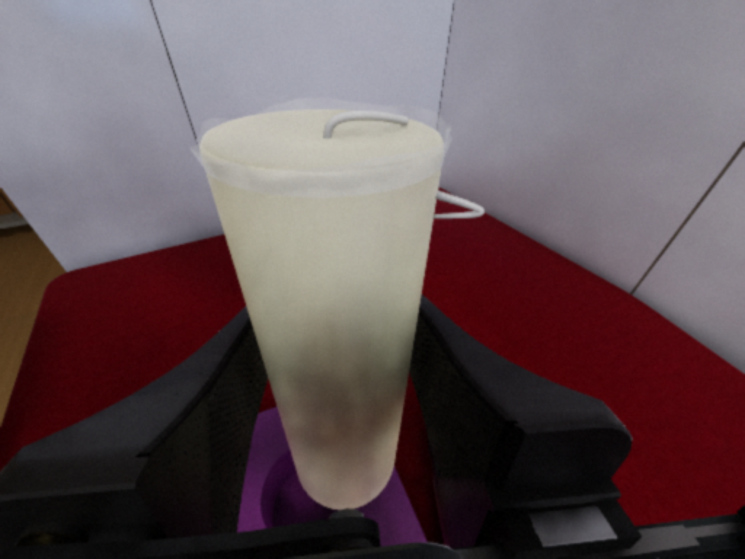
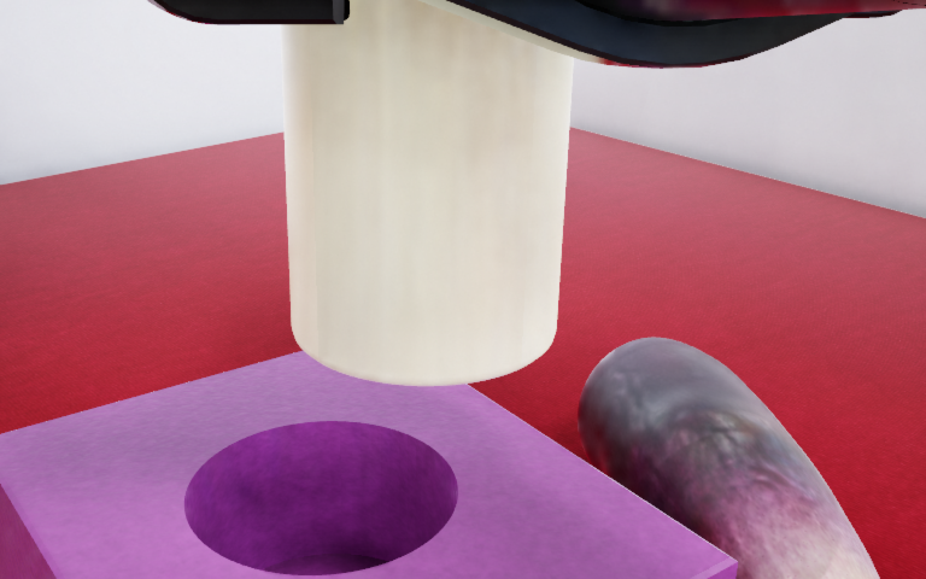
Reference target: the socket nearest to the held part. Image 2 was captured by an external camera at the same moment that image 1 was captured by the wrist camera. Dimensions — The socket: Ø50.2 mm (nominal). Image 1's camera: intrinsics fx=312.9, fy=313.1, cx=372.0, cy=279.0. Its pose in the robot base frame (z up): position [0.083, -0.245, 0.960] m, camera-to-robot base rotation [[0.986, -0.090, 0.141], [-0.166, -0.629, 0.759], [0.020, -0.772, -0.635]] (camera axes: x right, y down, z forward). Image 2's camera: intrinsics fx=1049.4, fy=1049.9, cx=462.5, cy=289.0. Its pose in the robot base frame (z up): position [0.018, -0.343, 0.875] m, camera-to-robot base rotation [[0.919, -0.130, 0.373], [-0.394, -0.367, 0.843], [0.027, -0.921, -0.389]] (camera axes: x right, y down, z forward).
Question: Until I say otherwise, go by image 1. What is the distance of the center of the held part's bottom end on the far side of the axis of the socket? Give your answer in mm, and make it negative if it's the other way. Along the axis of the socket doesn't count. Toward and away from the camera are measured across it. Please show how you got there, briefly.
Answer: Image 1: lower end at (346, 453), socket at (308, 489)
Image 2: lower end at (424, 331), socket at (323, 489)
Let g be the gap along the axis, d the offset away from image 1's camera, and s the offset to the right in image 1
s ≈ 21.8 mm
In image 1 it looks 6.2 mm out along the axis: 0.32 g + 0.93 d - 0.16 s = 6.2
In image 2 it looks 28.0 mm out along the axis: 0.83 g + 0.51 d + 0.22 s = 28.0
Solving: g = 27.3 mm, d = 1.0 mm
=> 1.0

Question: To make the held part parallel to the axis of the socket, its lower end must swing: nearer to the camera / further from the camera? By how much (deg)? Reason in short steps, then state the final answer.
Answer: Lower end at (346, 453)
50 mm back along its center line: (342, 398)
If it were straight, that would be at (341, 401)
The difference has a component of 2.5 px further from the camera
At about 2.28 px/mm, that's 2.5 / 2.28 = 1.1 mm
Its upper end leans asin(1.1 / 50) = 1° that way, so its lower end points nearer to the camera
=> 1 degree further

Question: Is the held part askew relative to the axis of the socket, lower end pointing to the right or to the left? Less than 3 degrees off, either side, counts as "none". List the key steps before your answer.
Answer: Lower end at (346, 453)
50 mm back along its center line: (342, 398)
If it were straight, that would be at (341, 401)
The difference has a component of 1.5 px to the right
At about 2.5 px/mm, that's 1.5 / 2.5 = 0.6 mm
Its upper end leans asin(0.6 / 50) = 1° that way, so its lower end points to the left
=> none

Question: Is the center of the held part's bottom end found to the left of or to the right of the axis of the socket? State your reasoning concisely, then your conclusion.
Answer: Lower end at (346, 453), socket at (308, 489)
Gap along the axis ≈ 27.2 mm
Pushed straight in, it lands at (347, 473)
Its miss has a component of 41.4 px to the right
Scale that way ≈ 1.9 px/mm
Offset = 41.4 / 1.9 = 21.8 mm
=> right
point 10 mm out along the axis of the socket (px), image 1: (306, 482)
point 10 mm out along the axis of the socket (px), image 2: (322, 442)
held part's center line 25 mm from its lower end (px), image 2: (426, 203)
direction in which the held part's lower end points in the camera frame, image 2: [-0.03, 0.93, 0.37]
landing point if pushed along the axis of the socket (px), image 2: (422, 456)

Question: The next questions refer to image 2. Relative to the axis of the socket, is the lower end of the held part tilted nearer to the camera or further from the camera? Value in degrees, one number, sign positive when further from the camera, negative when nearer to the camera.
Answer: -1
